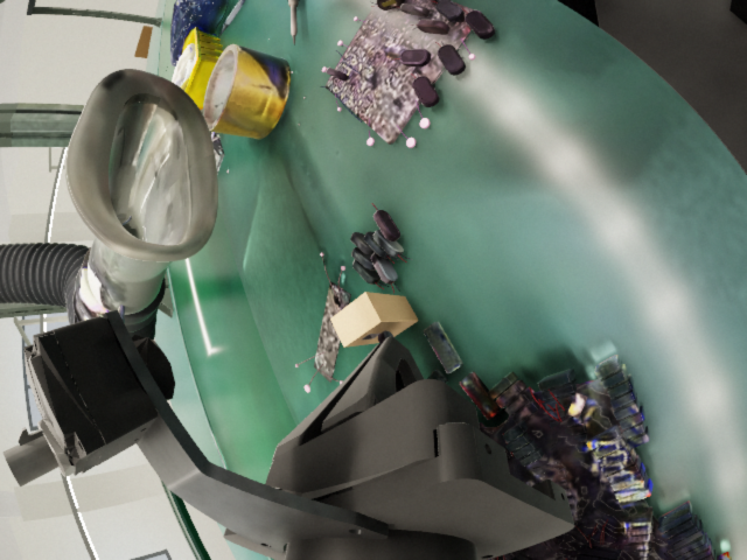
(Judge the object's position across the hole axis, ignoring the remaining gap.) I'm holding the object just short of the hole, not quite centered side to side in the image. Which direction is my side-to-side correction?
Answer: Leftward.

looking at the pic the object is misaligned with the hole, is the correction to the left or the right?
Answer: to the left

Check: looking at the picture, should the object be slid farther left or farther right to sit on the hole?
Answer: Farther left
